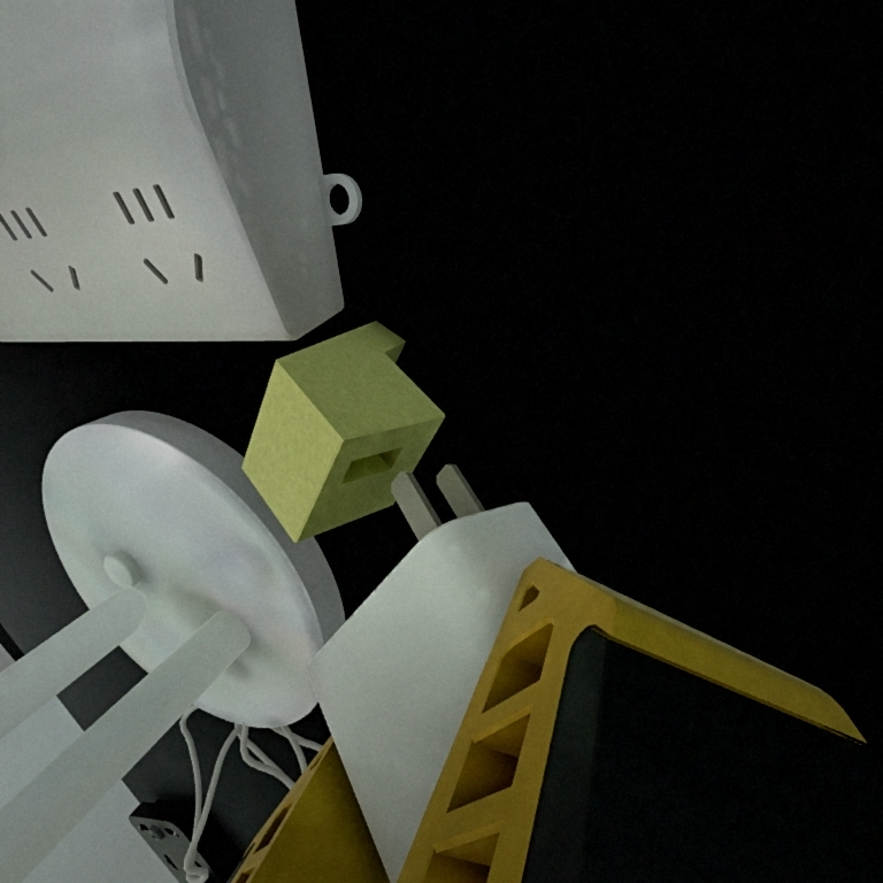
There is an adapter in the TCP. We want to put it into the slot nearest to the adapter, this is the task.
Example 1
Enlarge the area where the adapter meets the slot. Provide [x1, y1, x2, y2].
[270, 330, 640, 700]
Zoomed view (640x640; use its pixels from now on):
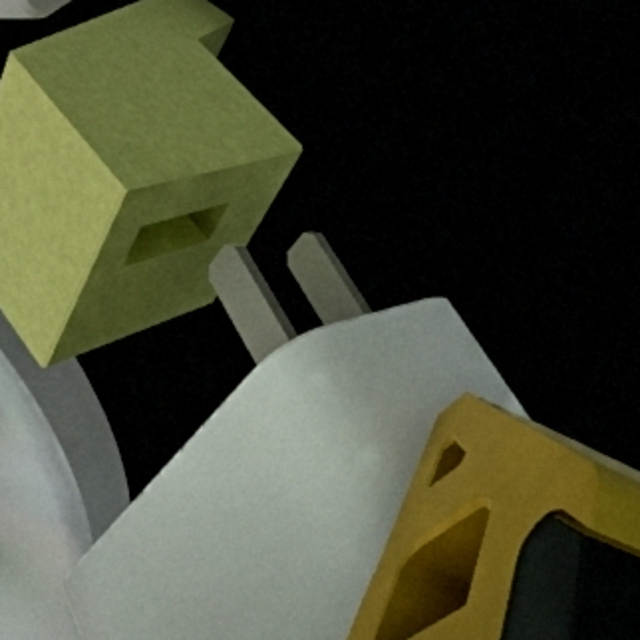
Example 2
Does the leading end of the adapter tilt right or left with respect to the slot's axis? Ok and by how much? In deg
right, 10°
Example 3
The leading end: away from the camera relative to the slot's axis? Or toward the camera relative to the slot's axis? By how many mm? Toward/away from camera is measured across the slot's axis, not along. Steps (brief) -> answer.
Leading end at x=262, y=247, slot at x=177, y=233
Gap along the axis ≈ 10.4 mm
Pushed straight in, it lands at x=210, y=189
Its miss has a component of 11.9 px toward the camera
Scale that way ≈ 3.44 px/mm
Offset = 11.9 / 3.44 = 3.5 mm
=> toward, 3.5 mm
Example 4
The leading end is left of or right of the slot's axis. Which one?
right
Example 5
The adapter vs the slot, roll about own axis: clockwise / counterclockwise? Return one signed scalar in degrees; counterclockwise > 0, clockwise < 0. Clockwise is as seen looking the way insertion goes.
-1
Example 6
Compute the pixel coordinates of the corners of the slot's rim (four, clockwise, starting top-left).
x=141, y=226, x=230, y=202, x=208, y=240, x=121, y=267
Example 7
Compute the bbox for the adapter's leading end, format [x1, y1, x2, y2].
[204, 225, 316, 271]
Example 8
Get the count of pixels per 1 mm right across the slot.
7.9
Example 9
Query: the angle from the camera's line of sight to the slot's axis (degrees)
65°
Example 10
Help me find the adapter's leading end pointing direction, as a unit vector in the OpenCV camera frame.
[-0.49, -0.76, 0.42]
